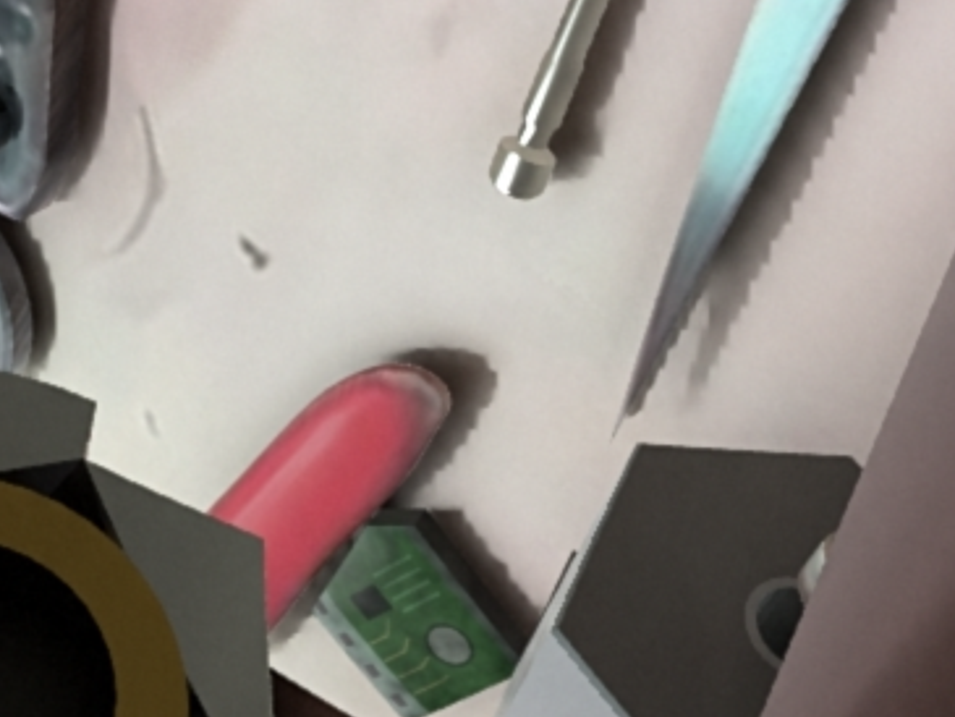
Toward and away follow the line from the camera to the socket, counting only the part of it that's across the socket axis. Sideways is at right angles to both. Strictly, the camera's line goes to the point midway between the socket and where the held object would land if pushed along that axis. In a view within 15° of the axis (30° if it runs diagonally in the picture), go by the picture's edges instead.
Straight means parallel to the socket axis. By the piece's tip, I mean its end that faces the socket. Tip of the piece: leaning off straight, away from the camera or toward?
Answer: Toward

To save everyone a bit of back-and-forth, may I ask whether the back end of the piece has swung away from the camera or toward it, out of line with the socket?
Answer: Away
